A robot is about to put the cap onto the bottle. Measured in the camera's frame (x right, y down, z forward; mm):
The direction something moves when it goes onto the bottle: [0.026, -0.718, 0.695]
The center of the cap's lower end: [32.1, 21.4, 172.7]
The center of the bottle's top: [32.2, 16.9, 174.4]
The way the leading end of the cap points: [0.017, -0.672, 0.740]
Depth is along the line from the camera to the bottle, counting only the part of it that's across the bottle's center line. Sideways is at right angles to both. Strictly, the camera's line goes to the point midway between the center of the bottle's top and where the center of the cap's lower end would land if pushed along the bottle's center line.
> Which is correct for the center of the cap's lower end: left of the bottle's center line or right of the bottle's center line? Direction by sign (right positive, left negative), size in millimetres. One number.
-0.4

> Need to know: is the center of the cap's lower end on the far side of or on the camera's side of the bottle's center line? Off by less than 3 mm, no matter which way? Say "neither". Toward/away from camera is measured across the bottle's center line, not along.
neither

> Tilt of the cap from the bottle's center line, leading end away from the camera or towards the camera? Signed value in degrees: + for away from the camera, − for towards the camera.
+3.5

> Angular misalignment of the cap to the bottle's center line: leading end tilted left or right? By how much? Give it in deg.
1.3° left
